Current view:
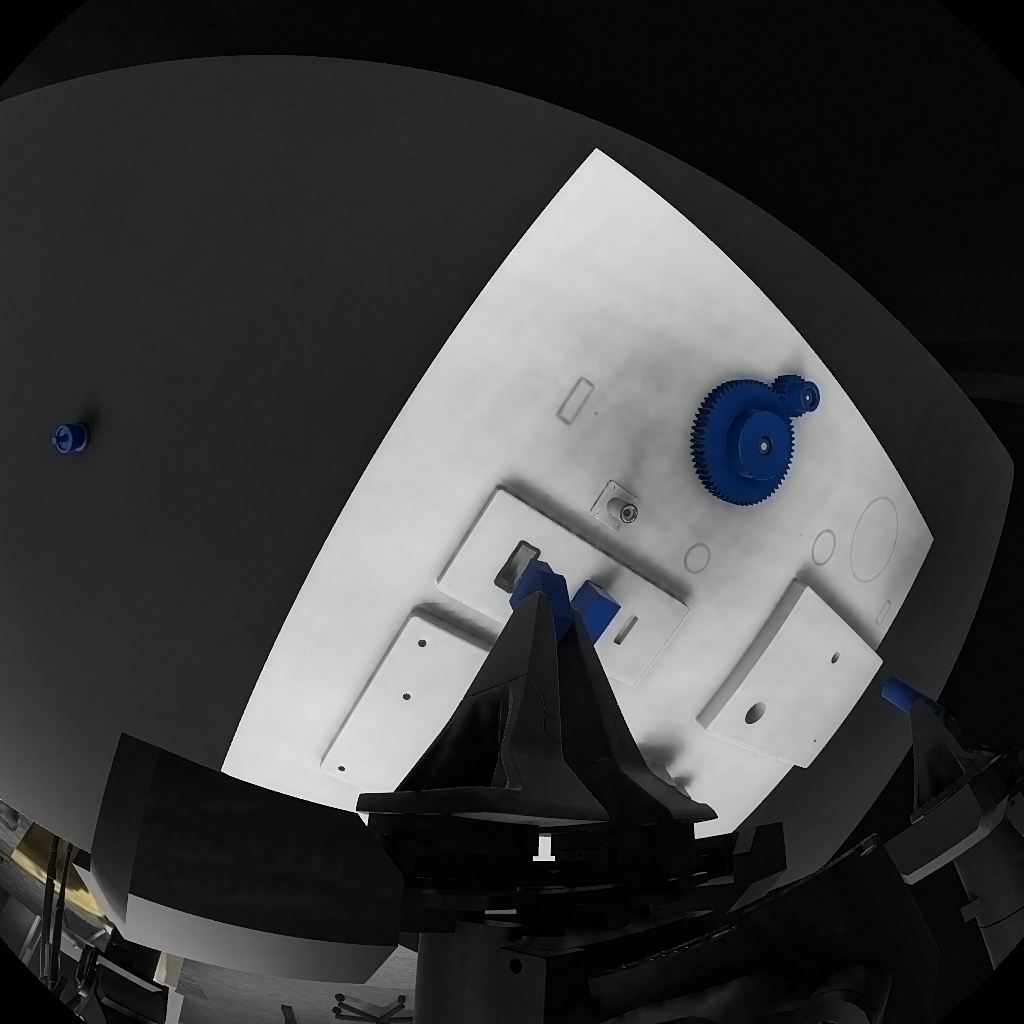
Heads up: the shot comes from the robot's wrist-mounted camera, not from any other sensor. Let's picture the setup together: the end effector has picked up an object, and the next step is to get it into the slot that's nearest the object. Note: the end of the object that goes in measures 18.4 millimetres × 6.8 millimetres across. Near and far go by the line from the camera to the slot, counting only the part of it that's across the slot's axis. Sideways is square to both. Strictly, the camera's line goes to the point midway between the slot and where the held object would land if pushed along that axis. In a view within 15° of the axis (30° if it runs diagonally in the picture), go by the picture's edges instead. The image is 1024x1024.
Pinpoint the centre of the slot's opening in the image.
[517, 567]
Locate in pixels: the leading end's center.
[528, 582]
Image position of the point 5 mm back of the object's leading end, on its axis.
[532, 590]
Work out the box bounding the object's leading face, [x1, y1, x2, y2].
[508, 558, 547, 605]
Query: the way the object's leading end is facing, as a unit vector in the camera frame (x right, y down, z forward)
[-0.26, -0.41, 0.87]
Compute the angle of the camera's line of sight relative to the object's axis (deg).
38°
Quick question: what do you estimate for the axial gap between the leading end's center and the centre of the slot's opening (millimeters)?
35.1 mm
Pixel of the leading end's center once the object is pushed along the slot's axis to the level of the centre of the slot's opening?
[509, 552]
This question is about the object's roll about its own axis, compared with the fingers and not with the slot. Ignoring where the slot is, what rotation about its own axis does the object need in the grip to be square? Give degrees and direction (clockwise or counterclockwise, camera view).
13° clockwise
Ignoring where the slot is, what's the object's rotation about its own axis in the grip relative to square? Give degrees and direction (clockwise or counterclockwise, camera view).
13° counterclockwise
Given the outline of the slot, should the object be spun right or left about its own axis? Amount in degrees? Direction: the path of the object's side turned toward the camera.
right, 11°
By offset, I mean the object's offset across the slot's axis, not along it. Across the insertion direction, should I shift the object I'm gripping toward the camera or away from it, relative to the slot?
I should shift it away from the camera.
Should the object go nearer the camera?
No
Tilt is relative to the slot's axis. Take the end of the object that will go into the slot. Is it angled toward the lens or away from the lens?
Toward the lens
